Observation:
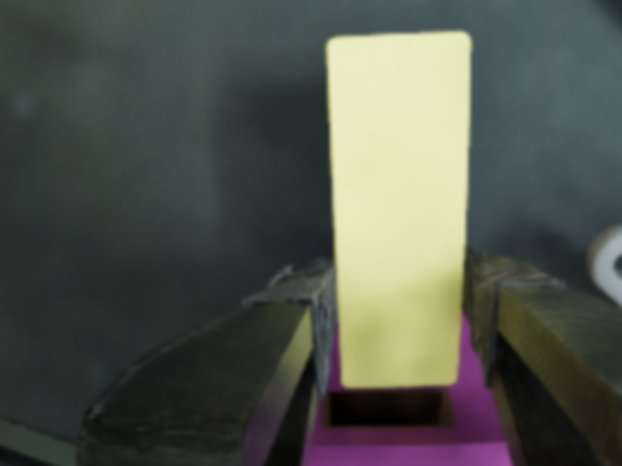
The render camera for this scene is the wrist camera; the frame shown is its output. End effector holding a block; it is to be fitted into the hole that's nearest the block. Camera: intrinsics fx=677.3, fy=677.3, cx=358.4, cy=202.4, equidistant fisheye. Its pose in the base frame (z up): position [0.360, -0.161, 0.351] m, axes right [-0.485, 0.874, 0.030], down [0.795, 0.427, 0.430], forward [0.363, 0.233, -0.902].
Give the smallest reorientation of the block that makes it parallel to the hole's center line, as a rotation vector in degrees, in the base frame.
[-3, 5, -3]
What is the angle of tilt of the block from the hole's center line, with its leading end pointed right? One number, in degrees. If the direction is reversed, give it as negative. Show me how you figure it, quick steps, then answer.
Leading end at (398, 376)
50 mm back along its center line: (397, 165)
If it were straight, that would be at (413, 174)
The difference has a component of 15.9 px left
At about 5.11 px/mm, that's 15.9 / 5.11 = 3.1 mm
Its back end leans asin(3.1 / 50) = 4° that way, so its leading end points right
Answer: 4
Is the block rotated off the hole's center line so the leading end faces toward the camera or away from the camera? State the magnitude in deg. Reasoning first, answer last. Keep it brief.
If it were straight, the block would be seen about 50° from end-on
It's seen about 56° from end-on
Its back end leans 56 - 50 = 6° away from the camera, so its leading end points toward the camera
Answer: 6 degrees toward
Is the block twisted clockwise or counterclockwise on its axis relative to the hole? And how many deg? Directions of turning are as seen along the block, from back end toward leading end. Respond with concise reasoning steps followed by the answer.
Across its leading end, its midline runs from (342, 377) to (454, 374)
Matched to the hole, that would run from (342, 378) to (453, 373)
So it's rolled about 2° clockwise
Answer: 2 degrees clockwise
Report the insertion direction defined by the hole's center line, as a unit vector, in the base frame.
[0.89, 0.46, 0.00]
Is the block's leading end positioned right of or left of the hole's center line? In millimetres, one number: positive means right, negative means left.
2.0
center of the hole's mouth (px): (387, 408)
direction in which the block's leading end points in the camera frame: [0.03, 0.94, 0.34]
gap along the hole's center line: 11.6 mm
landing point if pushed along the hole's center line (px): (395, 413)
